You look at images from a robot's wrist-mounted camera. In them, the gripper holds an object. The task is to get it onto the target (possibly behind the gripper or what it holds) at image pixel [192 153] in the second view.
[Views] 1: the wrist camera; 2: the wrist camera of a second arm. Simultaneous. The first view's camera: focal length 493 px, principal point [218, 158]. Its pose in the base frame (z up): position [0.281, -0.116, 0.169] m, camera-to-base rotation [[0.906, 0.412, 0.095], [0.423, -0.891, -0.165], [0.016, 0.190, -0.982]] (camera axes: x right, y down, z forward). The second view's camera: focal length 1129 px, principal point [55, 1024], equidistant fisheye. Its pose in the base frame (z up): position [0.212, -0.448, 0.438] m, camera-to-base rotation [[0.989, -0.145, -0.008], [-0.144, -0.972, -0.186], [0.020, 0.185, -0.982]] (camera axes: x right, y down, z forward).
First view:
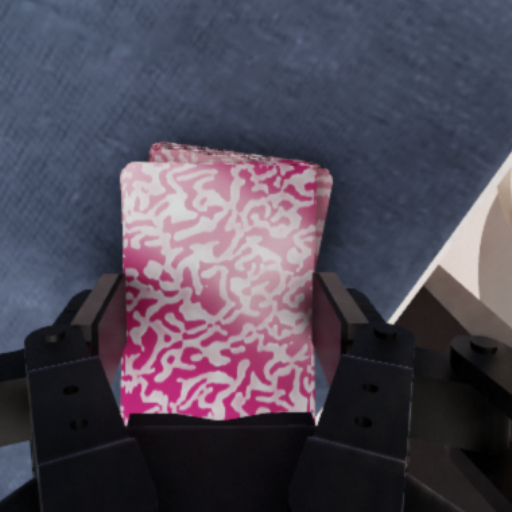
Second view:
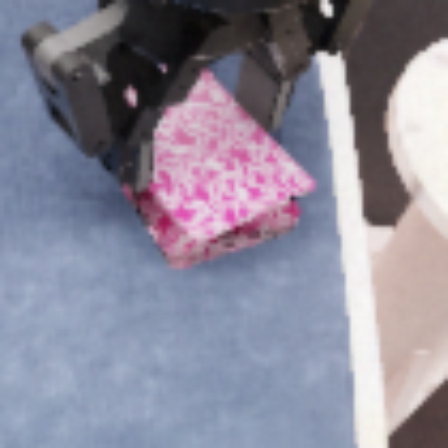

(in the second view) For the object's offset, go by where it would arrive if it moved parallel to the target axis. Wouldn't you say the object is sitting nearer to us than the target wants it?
Yes
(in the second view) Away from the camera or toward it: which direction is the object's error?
Toward the camera.
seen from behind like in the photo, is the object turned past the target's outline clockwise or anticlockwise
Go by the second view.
anticlockwise
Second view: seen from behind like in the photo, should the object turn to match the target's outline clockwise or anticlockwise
clockwise
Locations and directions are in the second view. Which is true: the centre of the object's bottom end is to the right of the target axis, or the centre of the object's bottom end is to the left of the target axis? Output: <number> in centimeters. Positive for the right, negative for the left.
+0.01
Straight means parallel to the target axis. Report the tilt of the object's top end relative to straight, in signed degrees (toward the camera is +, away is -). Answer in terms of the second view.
-5°
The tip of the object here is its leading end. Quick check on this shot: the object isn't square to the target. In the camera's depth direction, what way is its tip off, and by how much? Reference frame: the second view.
Toward the camera, 5°
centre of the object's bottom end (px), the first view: [221, 300]
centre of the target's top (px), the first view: [222, 289]
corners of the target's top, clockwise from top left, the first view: [150, 145], [336, 172], [287, 417], [118, 397]
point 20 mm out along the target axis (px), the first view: [224, 321]
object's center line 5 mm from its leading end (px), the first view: [222, 305]
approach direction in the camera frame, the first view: [-0.02, -0.19, 0.98]
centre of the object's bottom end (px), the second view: [194, 147]
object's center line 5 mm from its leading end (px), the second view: [195, 140]
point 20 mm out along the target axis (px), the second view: [199, 128]
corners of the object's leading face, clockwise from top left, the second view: [71, 114], [185, 61], [319, 187], [202, 245]
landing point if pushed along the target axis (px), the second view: [192, 154]
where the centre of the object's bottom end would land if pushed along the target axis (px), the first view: [221, 291]
